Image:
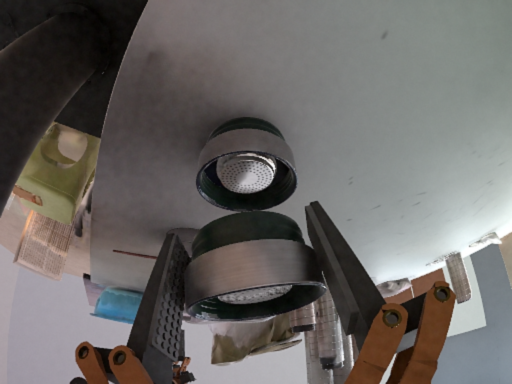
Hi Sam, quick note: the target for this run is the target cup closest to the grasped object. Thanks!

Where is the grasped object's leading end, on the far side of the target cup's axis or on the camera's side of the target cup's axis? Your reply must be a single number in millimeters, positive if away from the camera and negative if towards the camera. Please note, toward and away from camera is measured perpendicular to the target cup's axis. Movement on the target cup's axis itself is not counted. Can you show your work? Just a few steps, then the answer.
Leading end at (246, 242), target cup at (247, 186)
Gap along the axis ≈ 41.9 mm
Pushed straight in, it lands at (245, 181)
Its miss has a component of 5.4 px towards the camera
Scale that way ≈ 0.91 px/mm
Offset = 5.4 / 0.91 = 5.9 mm
=> -5.9

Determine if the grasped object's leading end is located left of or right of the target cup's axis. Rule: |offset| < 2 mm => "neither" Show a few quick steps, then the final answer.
Leading end at (246, 242), target cup at (247, 186)
Gap along the axis ≈ 41.9 mm
Pushed straight in, it lands at (245, 181)
Its miss has a component of 1.4 px left
Scale that way ≈ 1.53 px/mm
Offset = 1.4 / 1.53 = 0.9 mm
=> neither

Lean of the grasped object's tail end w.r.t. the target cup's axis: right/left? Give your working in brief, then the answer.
Leading end at (246, 242)
30 mm back along its center line: (255, 294)
If it were straight, that would be at (248, 296)
The difference has a component of 6.8 px right
At about 2.01 px/mm, that's 6.8 / 2.01 = 3.4 mm
Its tail end leans asin(3.4 / 30) = 7° that way, so its leading end points left
=> Right

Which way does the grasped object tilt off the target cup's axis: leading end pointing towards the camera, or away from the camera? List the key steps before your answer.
If it were straight, the grasped object would be seen about 68° from end-on
It's seen about 62° from end-on
Its tail end leans 68 - 62 = 6° towards the camera, so its leading end points away from the camera
=> Away
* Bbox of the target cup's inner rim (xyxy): [198, 152, 295, 211]
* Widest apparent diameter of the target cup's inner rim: 96 px
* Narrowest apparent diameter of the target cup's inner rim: 58 px
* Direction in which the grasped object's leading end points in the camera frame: [-0.16, -0.75, 0.64]
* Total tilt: 9 degrees
